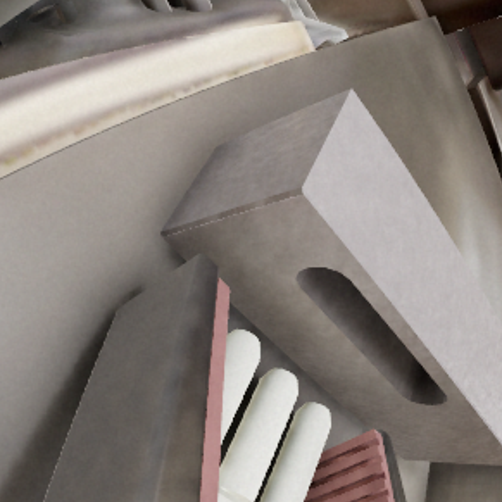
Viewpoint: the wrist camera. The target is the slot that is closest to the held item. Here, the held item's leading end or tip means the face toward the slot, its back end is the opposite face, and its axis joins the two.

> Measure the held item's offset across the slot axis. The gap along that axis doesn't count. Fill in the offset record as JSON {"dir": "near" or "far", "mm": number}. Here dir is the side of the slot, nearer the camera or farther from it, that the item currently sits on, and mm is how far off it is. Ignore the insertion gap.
{"dir": "far", "mm": 6.0}
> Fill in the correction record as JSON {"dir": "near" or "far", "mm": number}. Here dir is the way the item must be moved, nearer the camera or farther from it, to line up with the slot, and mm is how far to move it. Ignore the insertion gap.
{"dir": "near", "mm": 6.0}
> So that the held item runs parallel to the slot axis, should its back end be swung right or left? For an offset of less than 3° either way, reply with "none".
none
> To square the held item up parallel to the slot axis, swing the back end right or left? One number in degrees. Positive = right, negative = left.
0
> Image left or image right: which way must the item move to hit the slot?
Image right
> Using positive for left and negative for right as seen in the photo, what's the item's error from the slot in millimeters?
+20.8 mm
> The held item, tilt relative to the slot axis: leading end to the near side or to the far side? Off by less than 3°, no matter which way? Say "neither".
Far side
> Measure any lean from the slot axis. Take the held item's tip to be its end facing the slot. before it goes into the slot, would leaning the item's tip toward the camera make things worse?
no
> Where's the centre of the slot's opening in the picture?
[380, 347]
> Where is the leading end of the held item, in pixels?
[265, 358]
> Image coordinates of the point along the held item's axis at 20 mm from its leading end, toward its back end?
[226, 443]
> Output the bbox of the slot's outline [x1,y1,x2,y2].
[296, 267, 445, 405]
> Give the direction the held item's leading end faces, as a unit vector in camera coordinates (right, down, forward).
[0.34, -0.70, 0.62]
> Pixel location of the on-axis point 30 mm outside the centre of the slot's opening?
[332, 487]
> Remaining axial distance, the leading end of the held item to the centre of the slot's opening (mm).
8.7 mm
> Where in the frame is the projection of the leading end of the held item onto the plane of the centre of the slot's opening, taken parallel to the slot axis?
[280, 323]
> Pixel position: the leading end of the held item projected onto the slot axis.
[368, 384]
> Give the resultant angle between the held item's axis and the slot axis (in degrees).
6°
